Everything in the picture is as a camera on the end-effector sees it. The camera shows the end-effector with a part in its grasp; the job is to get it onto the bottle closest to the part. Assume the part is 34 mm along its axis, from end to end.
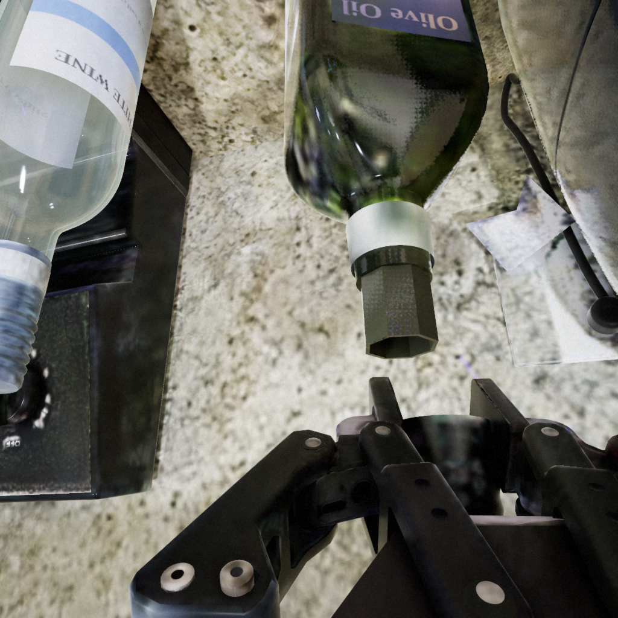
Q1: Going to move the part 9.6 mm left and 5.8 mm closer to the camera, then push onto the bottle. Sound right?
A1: Yes. It's already straight, so go ahead.
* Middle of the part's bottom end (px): (439, 424)
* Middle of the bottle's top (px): (400, 347)
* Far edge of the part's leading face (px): (439, 433)
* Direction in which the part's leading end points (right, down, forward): [0.01, -0.91, 0.42]
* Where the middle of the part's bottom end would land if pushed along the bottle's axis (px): (430, 350)
